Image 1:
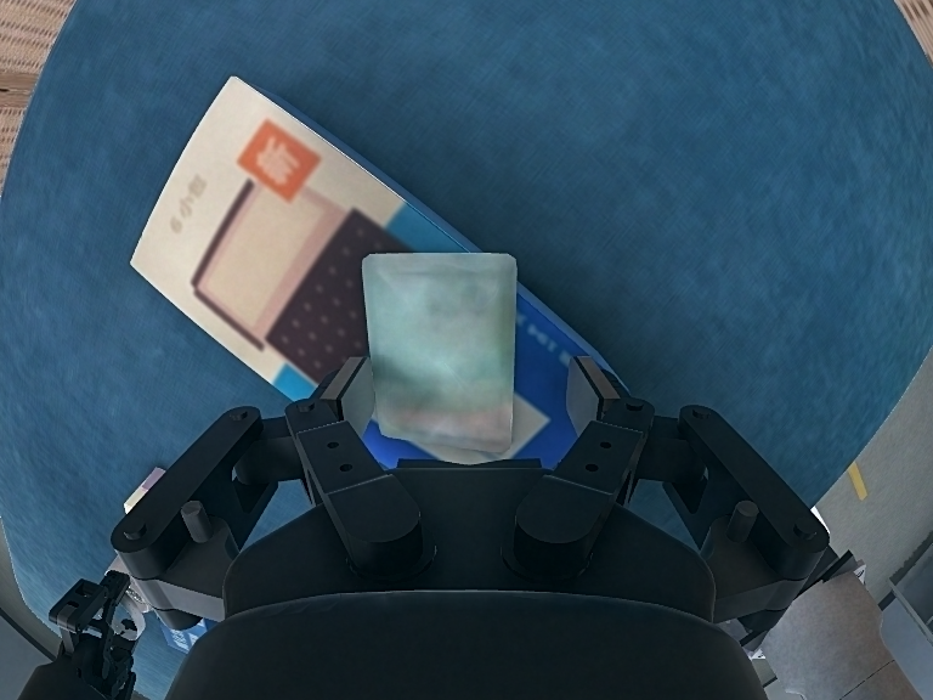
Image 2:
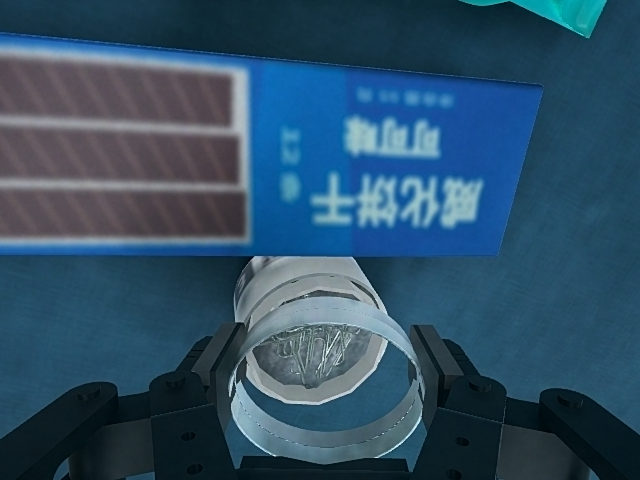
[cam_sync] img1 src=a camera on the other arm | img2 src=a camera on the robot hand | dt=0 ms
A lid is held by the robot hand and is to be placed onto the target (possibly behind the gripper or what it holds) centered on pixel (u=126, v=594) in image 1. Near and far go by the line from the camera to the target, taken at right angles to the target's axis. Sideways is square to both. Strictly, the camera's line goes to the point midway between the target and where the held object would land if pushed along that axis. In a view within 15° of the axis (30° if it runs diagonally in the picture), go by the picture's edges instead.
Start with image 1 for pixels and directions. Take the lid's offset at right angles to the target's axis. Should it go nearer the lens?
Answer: No
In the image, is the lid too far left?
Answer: No
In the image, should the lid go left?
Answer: Yes
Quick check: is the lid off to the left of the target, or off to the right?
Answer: It's off to the right.
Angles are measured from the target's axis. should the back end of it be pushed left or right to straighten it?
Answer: right
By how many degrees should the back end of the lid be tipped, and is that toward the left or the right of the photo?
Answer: 11°, toward the right.
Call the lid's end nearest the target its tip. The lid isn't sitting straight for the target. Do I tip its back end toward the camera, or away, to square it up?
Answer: Away
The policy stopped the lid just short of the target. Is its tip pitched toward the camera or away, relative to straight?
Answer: Its tip is pitched away from the camera.
